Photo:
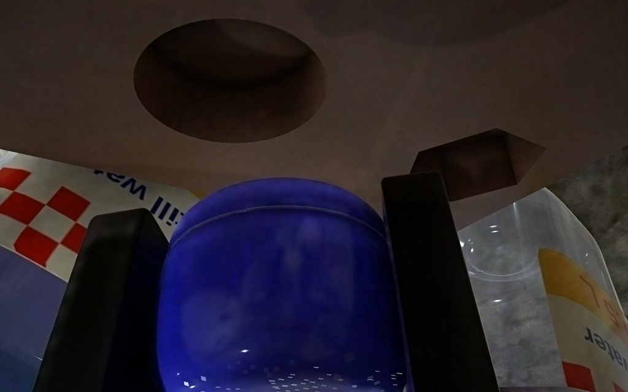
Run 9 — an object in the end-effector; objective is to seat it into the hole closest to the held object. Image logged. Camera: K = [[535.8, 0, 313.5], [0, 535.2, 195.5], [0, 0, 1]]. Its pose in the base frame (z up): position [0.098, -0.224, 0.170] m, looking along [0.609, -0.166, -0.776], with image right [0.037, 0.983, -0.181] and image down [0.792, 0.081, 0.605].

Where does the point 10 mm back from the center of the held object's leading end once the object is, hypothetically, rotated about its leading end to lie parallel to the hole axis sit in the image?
[283, 308]

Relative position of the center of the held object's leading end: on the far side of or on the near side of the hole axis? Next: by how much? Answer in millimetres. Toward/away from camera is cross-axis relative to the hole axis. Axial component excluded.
4 mm to the near side

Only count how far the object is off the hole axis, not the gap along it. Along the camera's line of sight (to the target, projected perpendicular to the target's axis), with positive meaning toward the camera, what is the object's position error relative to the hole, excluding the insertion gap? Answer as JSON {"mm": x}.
{"mm": 4}

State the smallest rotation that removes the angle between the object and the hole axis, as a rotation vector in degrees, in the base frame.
[-1, 8, -2]

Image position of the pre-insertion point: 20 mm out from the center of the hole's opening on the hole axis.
[233, 195]

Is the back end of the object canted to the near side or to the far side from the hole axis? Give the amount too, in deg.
8.4° to the near side

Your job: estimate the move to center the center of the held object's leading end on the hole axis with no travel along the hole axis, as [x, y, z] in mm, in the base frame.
[3.4, -7.2, 0.1]

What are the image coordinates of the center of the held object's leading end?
[280, 237]

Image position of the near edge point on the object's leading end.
[284, 171]

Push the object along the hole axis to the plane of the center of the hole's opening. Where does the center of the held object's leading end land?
[273, 73]

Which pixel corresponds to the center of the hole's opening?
[233, 90]

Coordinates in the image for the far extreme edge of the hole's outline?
[237, 143]

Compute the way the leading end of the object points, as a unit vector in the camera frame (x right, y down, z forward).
[-0.05, -0.81, 0.59]

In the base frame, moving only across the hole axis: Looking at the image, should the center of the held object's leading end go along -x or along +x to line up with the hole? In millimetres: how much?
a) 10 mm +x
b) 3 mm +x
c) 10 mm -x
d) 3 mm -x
b

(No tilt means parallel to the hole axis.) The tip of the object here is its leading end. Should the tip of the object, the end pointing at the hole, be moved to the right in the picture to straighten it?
No

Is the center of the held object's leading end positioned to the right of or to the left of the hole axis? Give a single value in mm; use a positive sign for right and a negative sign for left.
7

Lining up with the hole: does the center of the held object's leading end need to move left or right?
Left
